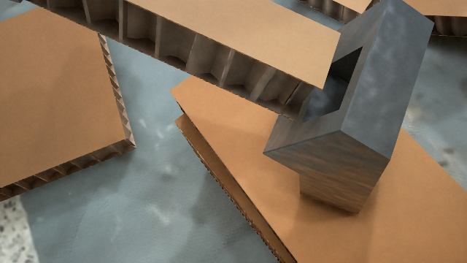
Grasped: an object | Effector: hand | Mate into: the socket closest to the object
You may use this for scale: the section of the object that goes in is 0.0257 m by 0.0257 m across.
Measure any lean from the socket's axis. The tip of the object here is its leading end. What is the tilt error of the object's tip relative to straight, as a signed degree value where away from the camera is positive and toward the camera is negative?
-10°

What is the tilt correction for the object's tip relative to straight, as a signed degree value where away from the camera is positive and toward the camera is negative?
+10°

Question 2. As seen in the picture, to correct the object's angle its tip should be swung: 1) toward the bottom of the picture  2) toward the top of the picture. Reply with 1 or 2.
1

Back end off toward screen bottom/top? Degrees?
Toward screen bottom, 7°

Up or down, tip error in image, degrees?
Up 7°
